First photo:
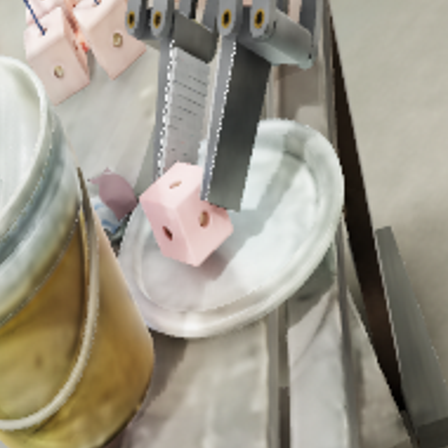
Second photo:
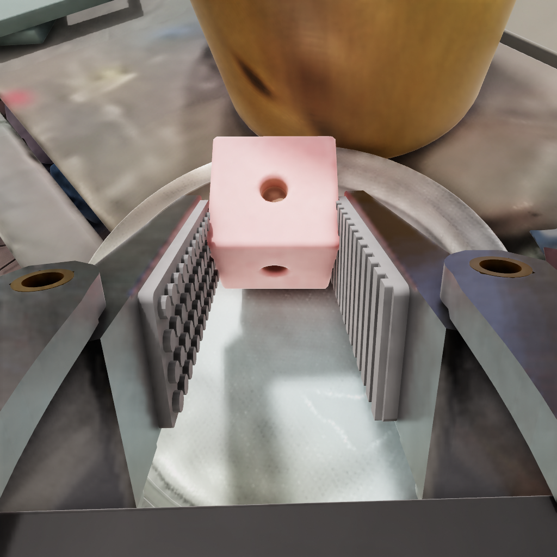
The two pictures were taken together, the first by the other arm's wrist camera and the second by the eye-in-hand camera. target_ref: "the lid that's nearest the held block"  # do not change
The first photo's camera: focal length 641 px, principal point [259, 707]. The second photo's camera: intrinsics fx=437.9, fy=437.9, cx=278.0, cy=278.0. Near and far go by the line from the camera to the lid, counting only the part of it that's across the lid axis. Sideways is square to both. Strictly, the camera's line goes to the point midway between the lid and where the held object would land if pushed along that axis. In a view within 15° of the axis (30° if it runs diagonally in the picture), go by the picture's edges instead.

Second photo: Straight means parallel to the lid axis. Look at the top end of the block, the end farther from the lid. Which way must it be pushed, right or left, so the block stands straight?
Left
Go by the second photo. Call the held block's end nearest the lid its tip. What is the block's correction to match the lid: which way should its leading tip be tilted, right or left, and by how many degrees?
Right, 4 degrees
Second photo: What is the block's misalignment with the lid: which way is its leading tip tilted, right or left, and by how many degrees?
Left, 4 degrees
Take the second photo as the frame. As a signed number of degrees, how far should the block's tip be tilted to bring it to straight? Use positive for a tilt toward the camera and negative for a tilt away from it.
+11°
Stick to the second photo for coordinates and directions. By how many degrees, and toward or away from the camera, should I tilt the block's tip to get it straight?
11 degrees, toward the camera.
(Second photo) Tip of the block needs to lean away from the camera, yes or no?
No
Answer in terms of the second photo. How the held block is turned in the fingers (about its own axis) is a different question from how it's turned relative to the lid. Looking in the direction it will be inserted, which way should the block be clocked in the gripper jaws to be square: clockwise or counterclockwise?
Counterclockwise
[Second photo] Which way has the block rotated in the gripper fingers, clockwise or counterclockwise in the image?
Clockwise
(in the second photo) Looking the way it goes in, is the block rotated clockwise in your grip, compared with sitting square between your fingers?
Yes
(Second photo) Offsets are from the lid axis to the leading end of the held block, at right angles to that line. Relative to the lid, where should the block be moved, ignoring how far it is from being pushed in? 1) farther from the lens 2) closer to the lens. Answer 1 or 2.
2
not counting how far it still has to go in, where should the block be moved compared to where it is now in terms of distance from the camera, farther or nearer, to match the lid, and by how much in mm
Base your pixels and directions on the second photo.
nearer, 20.6 mm
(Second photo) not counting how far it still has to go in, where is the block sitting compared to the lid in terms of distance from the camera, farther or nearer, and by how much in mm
farther, 20.6 mm
